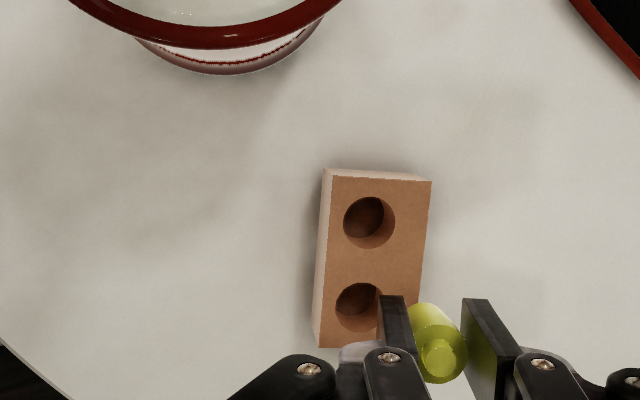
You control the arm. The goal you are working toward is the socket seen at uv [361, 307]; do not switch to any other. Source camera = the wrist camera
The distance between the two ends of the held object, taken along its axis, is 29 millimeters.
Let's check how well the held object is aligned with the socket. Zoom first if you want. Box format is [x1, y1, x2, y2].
[310, 200, 510, 400]
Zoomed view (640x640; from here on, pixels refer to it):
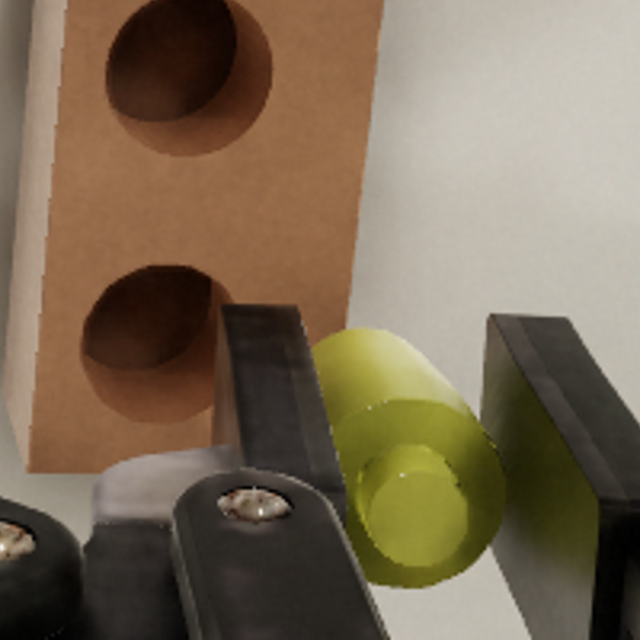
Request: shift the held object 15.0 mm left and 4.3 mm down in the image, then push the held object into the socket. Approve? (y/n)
No. Swing the held object's back end 9.3° right and 2.6° down in the image, pivoting on its leading end. Then make that move, and push it straight in.
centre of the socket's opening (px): (163, 344)
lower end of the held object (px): (362, 398)
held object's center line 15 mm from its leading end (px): (389, 455)
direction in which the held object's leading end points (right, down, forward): [0.03, -0.13, 0.99]
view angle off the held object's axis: 22.7°
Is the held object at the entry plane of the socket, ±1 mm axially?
no
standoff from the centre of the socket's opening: 27.9 mm
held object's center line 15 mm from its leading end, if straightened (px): (413, 462)
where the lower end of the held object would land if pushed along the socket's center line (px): (286, 304)
